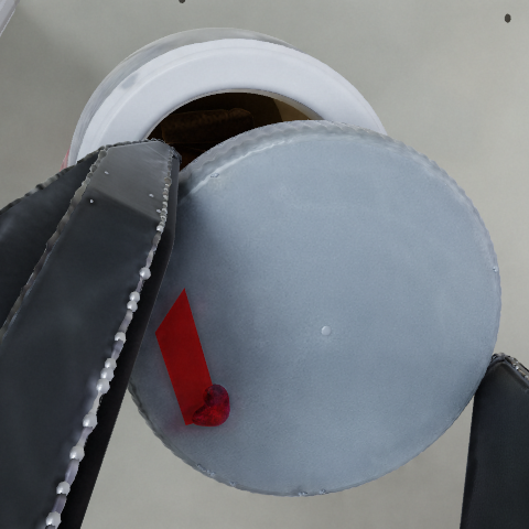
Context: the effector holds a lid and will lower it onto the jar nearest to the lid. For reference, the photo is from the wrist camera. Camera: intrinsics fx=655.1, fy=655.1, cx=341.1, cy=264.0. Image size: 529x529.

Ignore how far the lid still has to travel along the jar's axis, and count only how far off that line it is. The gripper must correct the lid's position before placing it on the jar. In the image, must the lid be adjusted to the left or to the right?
To the left

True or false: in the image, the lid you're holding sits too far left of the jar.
False

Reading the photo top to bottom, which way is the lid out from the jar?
Toward the bottom

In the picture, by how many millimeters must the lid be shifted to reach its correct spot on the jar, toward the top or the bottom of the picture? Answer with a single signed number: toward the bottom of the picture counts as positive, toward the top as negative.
-13 mm

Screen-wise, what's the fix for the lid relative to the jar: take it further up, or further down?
Take it further up on the screen.
